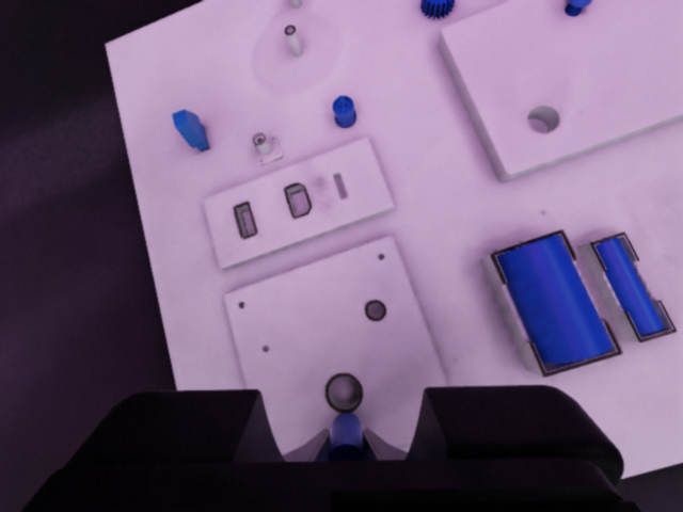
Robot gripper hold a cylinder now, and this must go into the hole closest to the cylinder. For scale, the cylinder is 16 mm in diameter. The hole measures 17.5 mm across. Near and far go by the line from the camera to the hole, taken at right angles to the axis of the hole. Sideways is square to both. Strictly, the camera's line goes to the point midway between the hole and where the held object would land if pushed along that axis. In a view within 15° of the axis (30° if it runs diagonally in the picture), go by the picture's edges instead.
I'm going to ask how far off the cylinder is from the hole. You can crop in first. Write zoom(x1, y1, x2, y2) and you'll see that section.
zoom(230, 332, 410, 512)
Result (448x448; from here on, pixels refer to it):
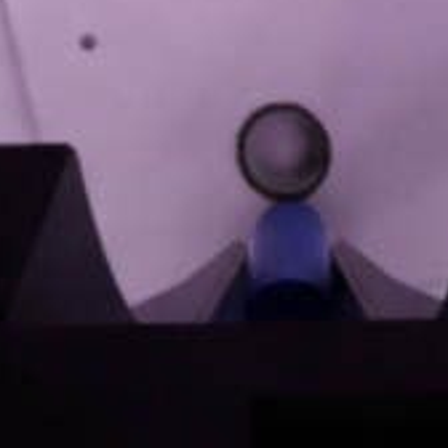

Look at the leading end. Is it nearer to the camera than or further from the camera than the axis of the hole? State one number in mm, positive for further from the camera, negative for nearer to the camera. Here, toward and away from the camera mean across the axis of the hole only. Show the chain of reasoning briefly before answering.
Leading end at [290, 239], hole at [283, 152]
Gap along the axis ≈ 4.8 mm
Pushed straight in, it lands at [292, 231]
Its miss has a component of 66.6 px further from the camera
Scale that way ≈ 4.61 px/mm
Offset = 66.6 / 4.61 = 14.4 mm
Final answer: 14.4

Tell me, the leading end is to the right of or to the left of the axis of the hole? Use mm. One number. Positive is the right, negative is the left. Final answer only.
8.5

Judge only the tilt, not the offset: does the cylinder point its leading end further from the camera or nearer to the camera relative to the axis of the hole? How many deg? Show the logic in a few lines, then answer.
Leading end at [290, 239]
30 mm back along its center line: [290, 290]
If it were straight, that would be at [269, 300]
The difference has a component of 18.0 px nearer to the camera
At about 5.81 px/mm, that's 18.0 / 5.81 = 3.1 mm
Its back end leans asin(3.1 / 30) = 6° that way, so its leading end points further from the camera
Final answer: Further, 6°
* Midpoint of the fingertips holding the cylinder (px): [285, 261]
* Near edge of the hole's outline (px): [299, 114]
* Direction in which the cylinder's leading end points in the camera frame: [0.01, 0.21, 0.98]
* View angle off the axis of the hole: 16°
